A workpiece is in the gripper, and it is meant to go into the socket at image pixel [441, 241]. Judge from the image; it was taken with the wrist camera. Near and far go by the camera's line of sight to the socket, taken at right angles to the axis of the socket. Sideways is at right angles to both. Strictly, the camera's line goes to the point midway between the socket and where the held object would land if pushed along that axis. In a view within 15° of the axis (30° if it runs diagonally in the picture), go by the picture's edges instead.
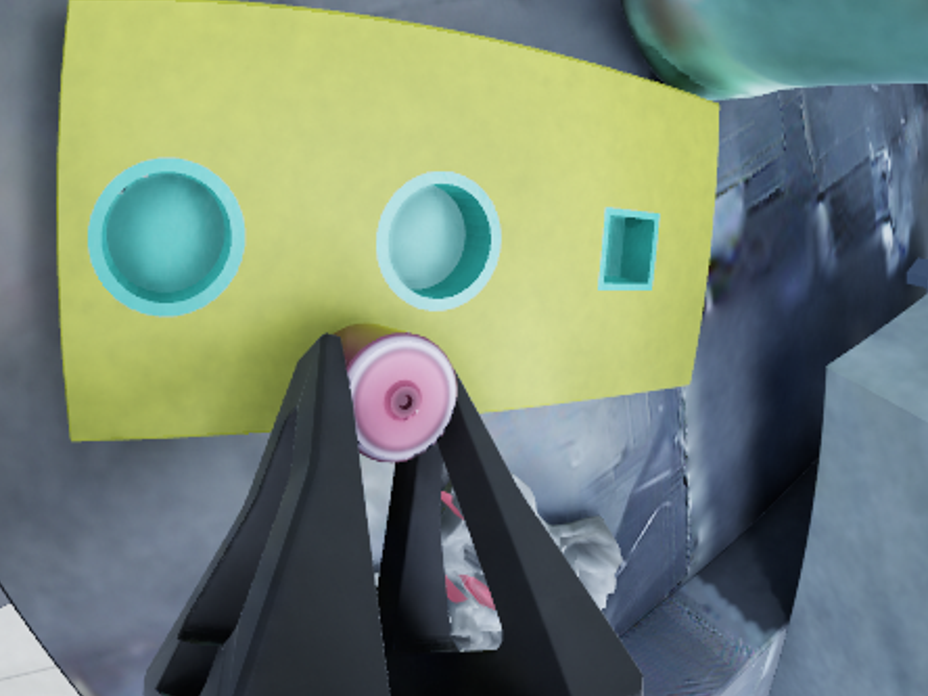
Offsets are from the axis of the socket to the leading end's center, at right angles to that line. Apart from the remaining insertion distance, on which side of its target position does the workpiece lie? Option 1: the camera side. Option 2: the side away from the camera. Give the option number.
1
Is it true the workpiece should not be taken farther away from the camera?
No
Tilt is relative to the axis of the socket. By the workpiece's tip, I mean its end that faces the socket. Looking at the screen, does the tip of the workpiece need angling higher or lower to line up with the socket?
Higher
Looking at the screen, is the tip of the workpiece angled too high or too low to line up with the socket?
Too low
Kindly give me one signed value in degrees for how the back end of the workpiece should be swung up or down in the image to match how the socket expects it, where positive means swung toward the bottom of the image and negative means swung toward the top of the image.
+7°
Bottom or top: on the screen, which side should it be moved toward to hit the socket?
top
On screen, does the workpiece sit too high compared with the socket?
No
